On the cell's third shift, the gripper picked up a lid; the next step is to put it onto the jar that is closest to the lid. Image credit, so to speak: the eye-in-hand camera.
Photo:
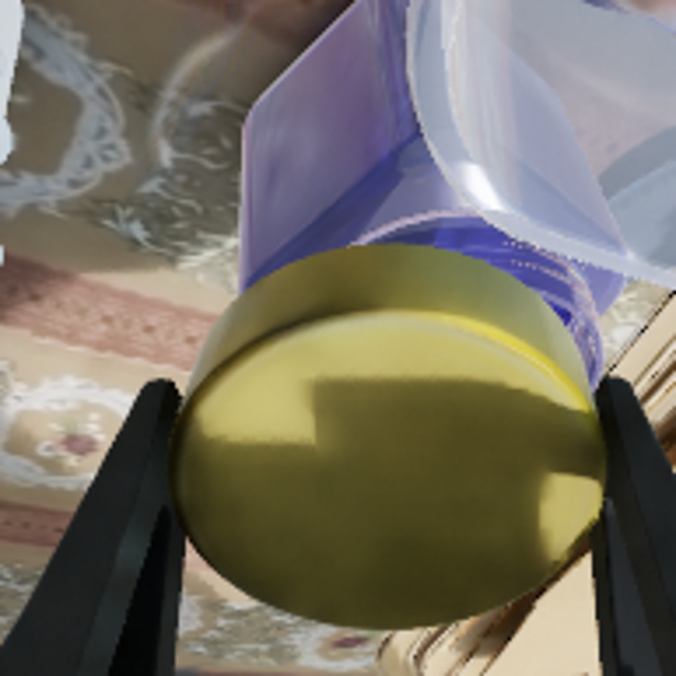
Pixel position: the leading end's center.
(390, 412)
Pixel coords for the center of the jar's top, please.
(460, 387)
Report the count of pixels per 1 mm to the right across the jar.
5.7
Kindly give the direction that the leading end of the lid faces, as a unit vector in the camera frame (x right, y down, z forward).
[-0.03, -0.49, 0.87]
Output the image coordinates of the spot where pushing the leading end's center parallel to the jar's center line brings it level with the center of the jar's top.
(379, 326)
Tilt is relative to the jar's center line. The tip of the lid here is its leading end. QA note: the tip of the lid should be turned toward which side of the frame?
Left
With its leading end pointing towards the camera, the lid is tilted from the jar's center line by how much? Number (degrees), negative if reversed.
-14
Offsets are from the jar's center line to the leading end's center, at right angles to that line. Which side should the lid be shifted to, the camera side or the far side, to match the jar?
The far side, 20 mm.
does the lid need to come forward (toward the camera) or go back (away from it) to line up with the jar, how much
back, 20 mm
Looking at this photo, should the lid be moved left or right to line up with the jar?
It should be moved right.
